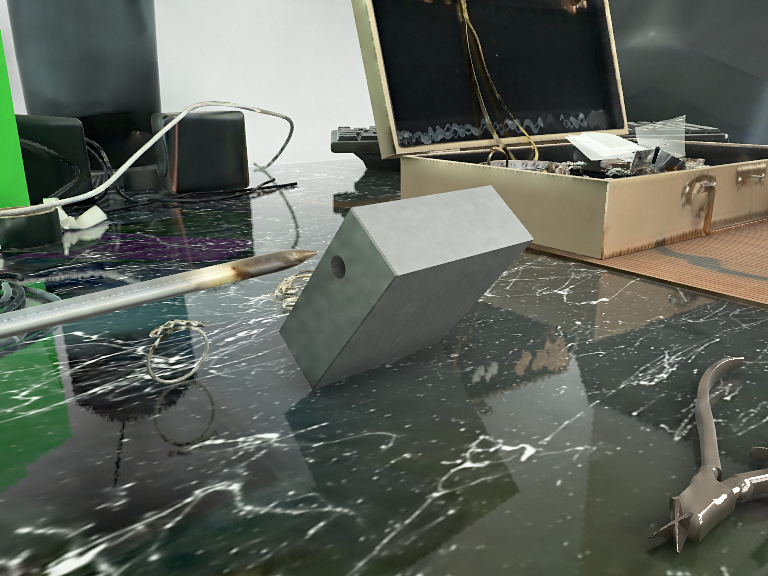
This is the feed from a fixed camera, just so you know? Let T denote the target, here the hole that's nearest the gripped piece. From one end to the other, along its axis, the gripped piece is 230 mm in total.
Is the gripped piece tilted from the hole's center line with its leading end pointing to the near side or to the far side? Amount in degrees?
Near side, 11.8 degrees

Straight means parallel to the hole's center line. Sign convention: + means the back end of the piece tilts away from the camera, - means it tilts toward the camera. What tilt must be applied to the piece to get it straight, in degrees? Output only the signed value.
-11.8

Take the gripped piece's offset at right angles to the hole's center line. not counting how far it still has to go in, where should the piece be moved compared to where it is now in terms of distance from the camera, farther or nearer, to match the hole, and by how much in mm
nearer, 0.8 mm

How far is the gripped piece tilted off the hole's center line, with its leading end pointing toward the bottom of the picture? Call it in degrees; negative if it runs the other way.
-0.4
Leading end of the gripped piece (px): (316, 252)
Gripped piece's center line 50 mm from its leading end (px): (114, 297)
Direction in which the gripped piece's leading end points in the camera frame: [0.85, -0.23, 0.47]
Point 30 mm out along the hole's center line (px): (238, 290)
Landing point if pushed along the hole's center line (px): (332, 249)
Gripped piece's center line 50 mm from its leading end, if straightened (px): (124, 293)
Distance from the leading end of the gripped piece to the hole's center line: 5.0 mm
